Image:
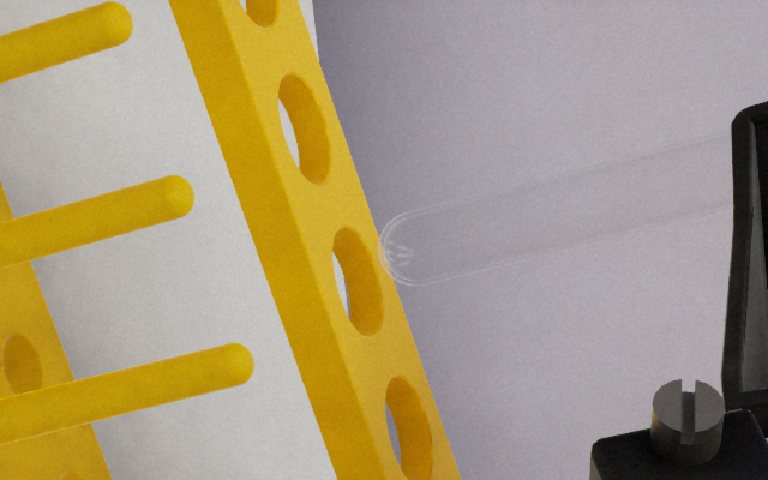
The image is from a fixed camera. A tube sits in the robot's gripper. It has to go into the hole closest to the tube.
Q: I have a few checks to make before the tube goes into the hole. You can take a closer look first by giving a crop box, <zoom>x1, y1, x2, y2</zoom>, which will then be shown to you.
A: <zoom>260, 60, 680, 480</zoom>
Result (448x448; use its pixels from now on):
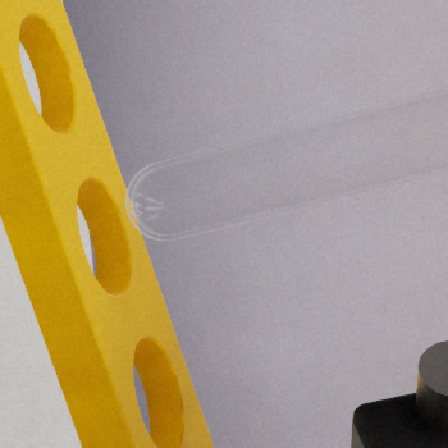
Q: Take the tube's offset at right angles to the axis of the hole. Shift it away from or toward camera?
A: Toward
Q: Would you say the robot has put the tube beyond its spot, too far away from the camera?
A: Yes
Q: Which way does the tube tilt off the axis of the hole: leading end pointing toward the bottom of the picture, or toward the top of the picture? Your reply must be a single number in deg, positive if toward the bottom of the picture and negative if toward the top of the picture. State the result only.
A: 0
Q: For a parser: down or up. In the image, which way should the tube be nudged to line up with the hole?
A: down
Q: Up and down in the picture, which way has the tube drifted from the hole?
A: Up
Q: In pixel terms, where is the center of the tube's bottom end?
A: [129, 210]
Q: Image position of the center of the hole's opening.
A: [104, 236]
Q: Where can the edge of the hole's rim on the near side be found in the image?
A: [82, 242]
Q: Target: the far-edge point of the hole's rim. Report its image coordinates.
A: [125, 230]
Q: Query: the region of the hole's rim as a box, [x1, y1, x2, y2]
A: [78, 178, 130, 295]
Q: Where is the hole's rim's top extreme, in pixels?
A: [89, 177]
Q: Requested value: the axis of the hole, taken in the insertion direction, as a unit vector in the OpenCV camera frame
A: [-0.91, 0.24, 0.35]
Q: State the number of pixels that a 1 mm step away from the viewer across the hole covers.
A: 2.0
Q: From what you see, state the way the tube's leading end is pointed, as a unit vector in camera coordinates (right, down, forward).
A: [-0.90, 0.23, 0.36]
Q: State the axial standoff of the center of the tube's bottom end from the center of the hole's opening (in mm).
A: 3 mm
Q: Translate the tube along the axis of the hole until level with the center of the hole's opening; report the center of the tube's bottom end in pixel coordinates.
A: [115, 213]
